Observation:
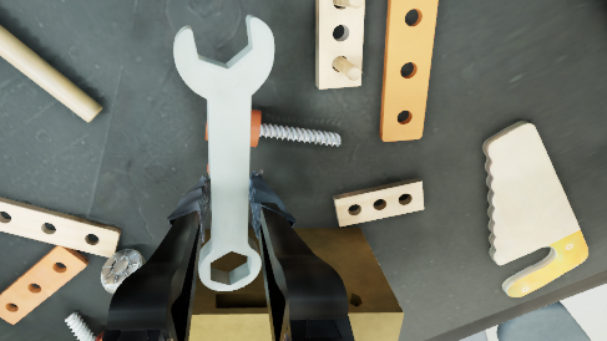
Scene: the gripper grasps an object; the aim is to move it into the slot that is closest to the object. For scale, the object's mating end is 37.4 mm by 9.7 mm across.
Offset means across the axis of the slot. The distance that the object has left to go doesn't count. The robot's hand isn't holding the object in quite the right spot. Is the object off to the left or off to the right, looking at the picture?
It's off to the left.
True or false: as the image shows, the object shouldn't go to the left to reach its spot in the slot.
True
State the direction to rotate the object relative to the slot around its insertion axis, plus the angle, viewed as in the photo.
clockwise, 10.2°
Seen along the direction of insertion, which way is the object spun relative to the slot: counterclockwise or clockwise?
It's spun counterclockwise.
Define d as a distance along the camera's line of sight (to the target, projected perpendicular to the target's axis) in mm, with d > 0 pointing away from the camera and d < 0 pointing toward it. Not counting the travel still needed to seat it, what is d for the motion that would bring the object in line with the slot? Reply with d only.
5.1
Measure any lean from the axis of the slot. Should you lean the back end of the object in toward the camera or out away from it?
away
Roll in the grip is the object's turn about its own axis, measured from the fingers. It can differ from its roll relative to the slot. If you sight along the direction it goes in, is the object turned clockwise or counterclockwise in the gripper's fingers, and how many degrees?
Counterclockwise, 9.6 degrees
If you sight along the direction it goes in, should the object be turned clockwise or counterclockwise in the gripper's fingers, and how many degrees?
Clockwise, 9.6 degrees
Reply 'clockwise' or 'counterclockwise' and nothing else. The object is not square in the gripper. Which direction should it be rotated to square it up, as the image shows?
clockwise
